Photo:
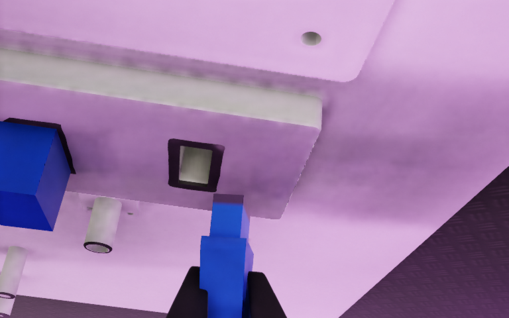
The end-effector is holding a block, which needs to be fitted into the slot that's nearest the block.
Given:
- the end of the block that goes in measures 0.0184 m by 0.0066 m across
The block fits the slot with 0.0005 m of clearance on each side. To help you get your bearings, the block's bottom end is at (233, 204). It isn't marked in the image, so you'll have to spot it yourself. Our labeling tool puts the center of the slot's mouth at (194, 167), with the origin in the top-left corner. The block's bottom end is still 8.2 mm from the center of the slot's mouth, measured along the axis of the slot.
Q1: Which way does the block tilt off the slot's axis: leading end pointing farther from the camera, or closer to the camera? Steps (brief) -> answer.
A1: If it were straight, the block would be seen about 66° from end-on
It's seen about 77° from end-on
Its rear end leans 77 - 66 = 11° farther from the camera, so its leading end points closer to the camera
Answer: Closer
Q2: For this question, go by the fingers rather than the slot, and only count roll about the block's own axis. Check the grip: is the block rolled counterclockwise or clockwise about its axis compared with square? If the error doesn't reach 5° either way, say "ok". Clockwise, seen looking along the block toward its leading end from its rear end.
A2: Counterclockwise
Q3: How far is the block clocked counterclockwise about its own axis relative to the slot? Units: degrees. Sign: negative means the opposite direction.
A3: 11
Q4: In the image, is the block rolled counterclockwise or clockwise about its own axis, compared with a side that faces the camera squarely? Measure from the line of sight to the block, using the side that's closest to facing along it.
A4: Counterclockwise
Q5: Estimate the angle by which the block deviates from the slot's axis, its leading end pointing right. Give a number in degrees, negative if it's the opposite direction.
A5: -2
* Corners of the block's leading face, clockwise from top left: (213, 193), (243, 194), (250, 214), (224, 212)
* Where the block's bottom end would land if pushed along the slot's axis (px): (236, 173)
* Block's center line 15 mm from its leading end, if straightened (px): (225, 266)
